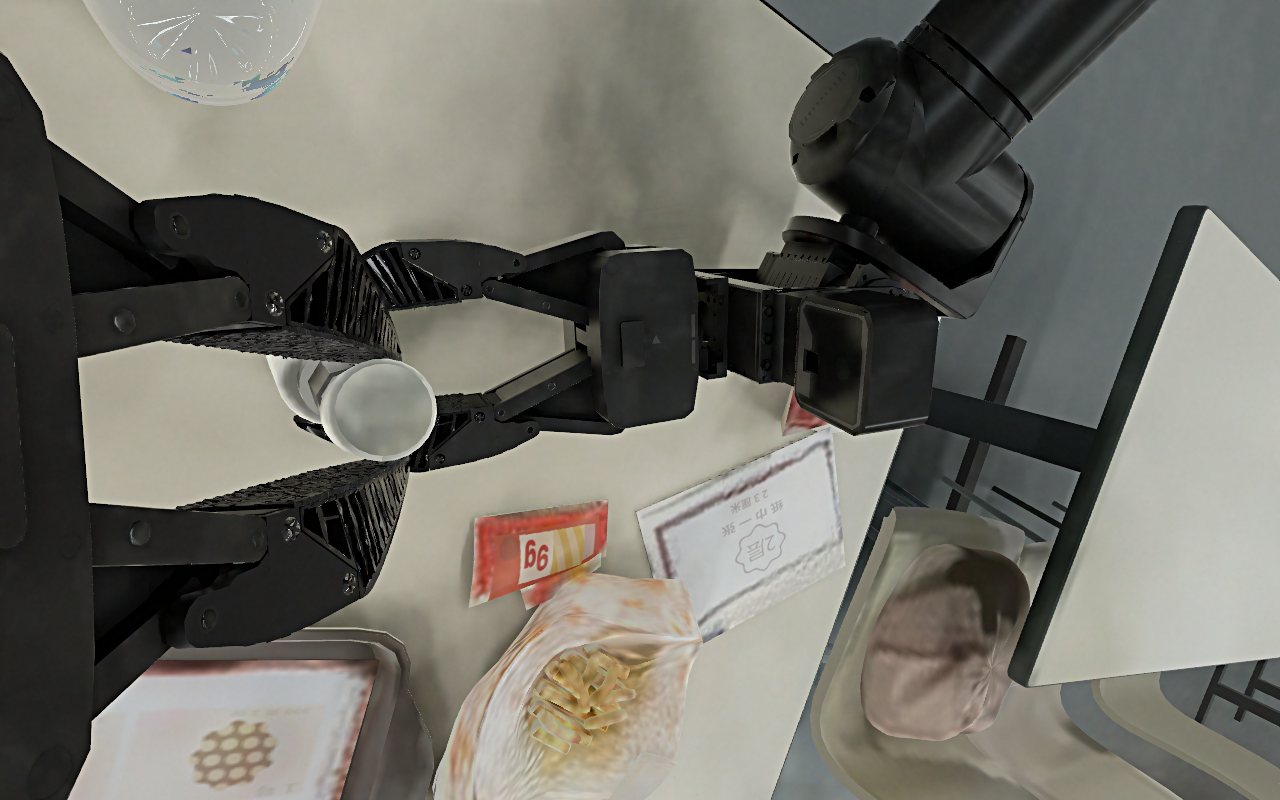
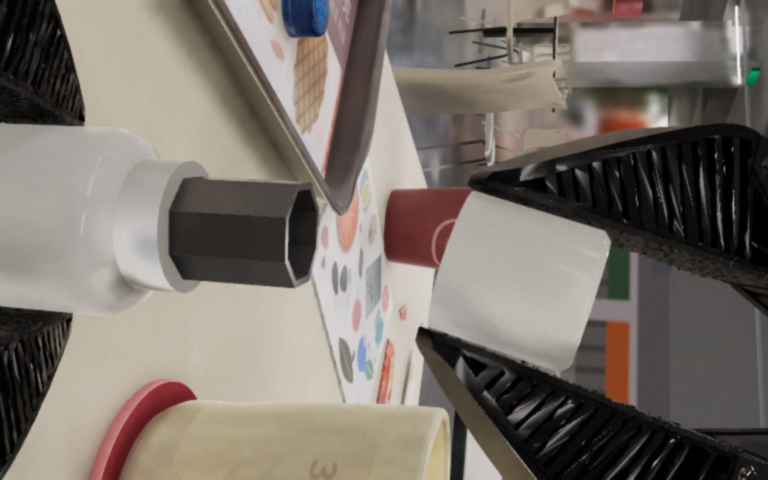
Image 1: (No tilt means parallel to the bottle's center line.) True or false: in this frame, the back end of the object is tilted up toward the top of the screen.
True
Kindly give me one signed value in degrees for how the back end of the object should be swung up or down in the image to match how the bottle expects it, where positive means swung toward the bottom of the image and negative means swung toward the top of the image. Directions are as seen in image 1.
+14°
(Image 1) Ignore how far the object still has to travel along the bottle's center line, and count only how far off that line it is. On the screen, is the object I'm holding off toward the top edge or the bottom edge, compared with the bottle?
top
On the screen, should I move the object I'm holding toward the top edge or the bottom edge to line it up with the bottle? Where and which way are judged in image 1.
bottom
